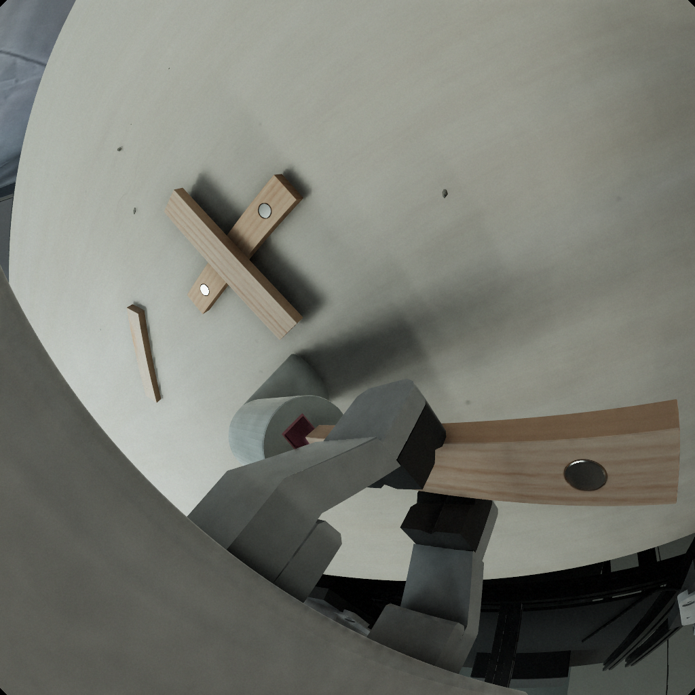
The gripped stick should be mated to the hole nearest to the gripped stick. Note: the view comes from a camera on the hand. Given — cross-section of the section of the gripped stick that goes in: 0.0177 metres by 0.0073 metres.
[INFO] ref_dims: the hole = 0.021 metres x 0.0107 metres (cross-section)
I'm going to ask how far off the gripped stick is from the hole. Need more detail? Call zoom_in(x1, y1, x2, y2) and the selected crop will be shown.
zoom_in(220, 380, 340, 500)
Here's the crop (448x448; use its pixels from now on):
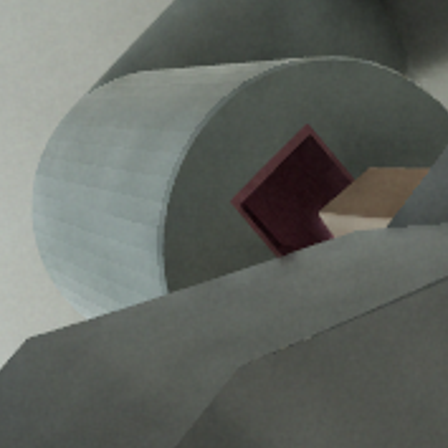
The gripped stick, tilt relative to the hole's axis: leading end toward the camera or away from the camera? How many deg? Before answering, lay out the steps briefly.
If it were straight, the gripped stick would be seen about 30° from end-on
It's seen about 32° from end-on
Its back end leans 32 - 30 = 2° away from the camera, so its leading end points toward the camera
=> Toward, 2 deg
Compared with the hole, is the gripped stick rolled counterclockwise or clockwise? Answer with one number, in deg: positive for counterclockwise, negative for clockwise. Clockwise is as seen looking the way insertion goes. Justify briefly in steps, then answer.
Across its leading end, its midline runs from x=365, y=283 to x=415, y=237
Matched to the hole, that would run from x=367, y=286 to x=412, y=234
So it's rolled about 7° clockwise
=> -7
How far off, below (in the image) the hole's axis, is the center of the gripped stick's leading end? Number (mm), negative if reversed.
+0.6
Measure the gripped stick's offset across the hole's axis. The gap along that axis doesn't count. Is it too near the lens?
No
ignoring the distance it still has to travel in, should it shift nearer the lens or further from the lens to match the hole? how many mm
nearer the lens, 1.8 mm
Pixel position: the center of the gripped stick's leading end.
x=390, y=260
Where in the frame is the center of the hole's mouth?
x=339, y=243
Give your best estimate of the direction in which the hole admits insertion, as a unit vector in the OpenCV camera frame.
[-0.55, 0.16, 0.82]
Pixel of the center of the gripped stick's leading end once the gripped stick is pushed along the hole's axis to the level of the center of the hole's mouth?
x=352, y=252
